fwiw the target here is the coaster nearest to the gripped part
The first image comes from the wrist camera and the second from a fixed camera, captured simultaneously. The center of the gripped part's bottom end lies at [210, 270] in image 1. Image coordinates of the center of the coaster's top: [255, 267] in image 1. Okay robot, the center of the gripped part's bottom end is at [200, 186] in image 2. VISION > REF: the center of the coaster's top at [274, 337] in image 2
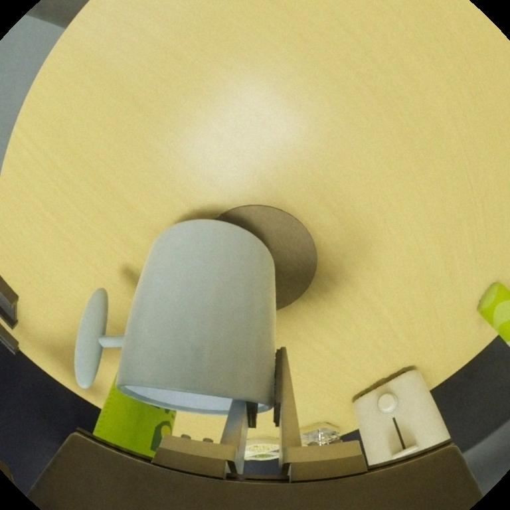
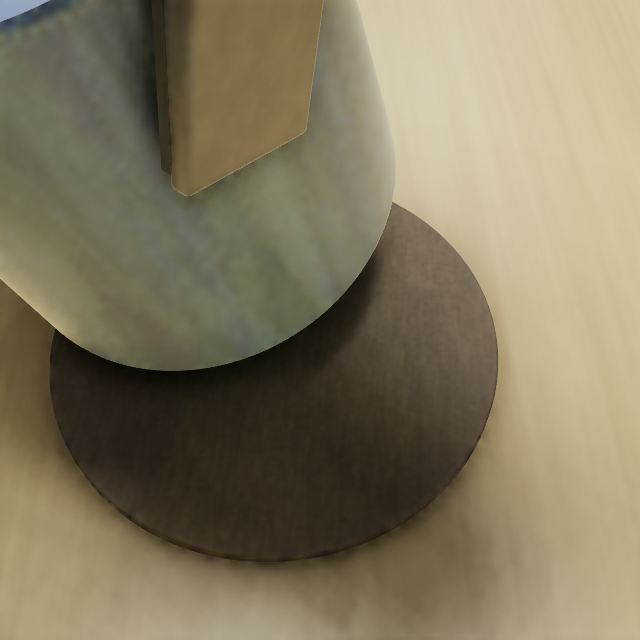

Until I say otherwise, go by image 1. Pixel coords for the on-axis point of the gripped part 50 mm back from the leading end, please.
[201, 333]
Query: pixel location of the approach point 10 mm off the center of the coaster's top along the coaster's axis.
[255, 274]
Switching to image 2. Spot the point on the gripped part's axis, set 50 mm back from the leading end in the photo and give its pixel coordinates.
[109, 37]
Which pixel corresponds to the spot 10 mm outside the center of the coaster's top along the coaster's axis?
[272, 312]
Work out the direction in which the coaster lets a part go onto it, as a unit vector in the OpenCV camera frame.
[0.00, 0.56, 0.83]
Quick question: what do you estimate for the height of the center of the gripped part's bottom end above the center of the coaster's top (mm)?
19 mm
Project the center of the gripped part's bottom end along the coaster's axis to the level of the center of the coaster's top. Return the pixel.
[209, 240]
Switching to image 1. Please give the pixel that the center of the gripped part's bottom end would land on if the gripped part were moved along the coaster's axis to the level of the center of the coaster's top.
[214, 257]
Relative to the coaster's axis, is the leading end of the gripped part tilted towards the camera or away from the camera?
Towards
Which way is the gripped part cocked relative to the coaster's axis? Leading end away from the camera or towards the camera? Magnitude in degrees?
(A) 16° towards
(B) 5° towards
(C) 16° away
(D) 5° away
A
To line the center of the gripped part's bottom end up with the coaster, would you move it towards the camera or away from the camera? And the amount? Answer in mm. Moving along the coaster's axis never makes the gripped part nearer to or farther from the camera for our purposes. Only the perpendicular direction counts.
Away, 5 mm
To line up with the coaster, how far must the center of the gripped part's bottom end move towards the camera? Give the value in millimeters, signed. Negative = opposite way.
-5
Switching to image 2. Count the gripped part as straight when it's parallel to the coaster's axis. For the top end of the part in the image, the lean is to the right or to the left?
left
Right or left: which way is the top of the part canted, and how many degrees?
Left, 12 degrees
